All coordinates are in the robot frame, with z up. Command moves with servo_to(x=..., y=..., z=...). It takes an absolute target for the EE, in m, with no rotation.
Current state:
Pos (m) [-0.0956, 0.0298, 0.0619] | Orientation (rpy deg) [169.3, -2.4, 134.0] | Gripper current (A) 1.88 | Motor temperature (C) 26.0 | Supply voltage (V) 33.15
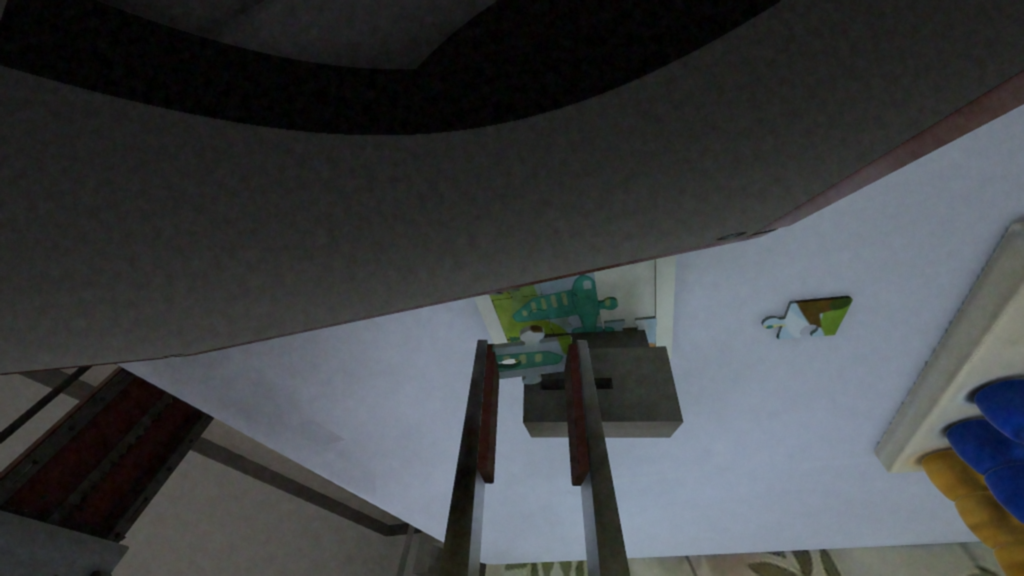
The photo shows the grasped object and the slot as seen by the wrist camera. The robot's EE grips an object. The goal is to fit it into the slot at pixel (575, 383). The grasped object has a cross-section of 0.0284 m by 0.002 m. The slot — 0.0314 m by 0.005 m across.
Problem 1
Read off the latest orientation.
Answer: [169.3, -2.4, 134.0]
